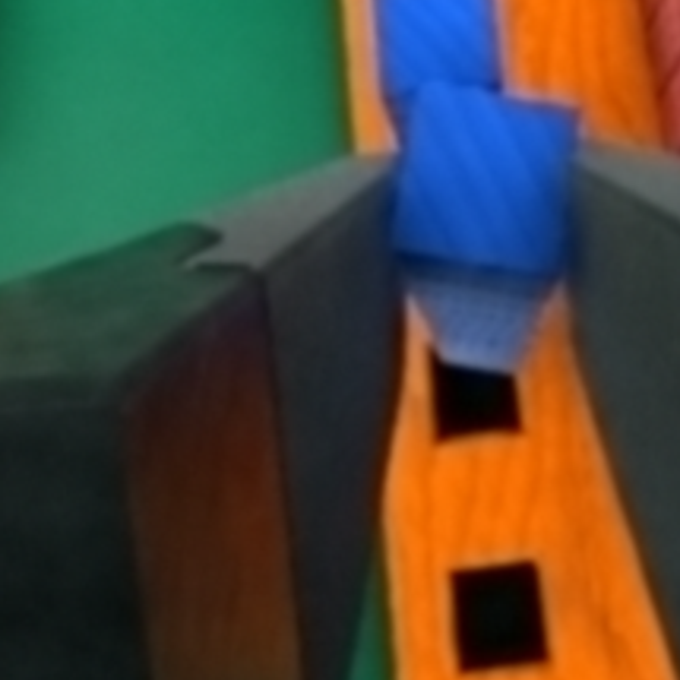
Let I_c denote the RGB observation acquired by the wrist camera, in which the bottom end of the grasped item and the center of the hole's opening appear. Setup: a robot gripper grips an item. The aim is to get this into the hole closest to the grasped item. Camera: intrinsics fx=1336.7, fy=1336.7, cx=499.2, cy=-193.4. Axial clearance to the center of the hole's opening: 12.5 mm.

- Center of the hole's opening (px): (474, 387)
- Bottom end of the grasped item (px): (486, 325)
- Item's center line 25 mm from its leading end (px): (486, 311)
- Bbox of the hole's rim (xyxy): [425, 333, 525, 443]
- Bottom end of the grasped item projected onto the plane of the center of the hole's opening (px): (486, 328)

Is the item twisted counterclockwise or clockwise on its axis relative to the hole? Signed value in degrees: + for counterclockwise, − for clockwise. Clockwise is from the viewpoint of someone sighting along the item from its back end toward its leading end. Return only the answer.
-16

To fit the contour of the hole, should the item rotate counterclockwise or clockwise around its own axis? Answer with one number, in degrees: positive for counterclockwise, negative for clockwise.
16

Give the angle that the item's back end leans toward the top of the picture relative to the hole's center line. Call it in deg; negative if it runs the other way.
2

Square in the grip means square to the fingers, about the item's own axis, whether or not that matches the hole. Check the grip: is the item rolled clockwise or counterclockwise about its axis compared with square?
Clockwise

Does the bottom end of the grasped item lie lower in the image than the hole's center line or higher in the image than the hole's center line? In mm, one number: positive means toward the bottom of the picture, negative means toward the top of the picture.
-10.0

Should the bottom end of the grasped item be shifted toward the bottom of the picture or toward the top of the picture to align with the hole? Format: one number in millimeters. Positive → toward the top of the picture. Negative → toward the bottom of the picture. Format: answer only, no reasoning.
-10.0
